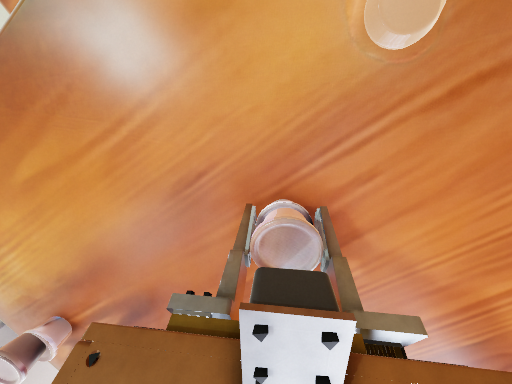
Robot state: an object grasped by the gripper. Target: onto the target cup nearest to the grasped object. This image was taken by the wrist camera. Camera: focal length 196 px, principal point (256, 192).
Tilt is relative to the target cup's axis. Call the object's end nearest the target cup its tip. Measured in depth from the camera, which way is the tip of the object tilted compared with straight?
Toward the camera
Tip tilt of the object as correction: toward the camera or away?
As correction, the tip should be tilted 6° away from the camera.
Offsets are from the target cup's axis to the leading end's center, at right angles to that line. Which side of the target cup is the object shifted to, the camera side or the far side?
The camera side, 4.5 mm.
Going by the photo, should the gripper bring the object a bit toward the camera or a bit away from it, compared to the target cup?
A bit away from the camera, 4.5 mm.
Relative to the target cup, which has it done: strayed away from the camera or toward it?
toward
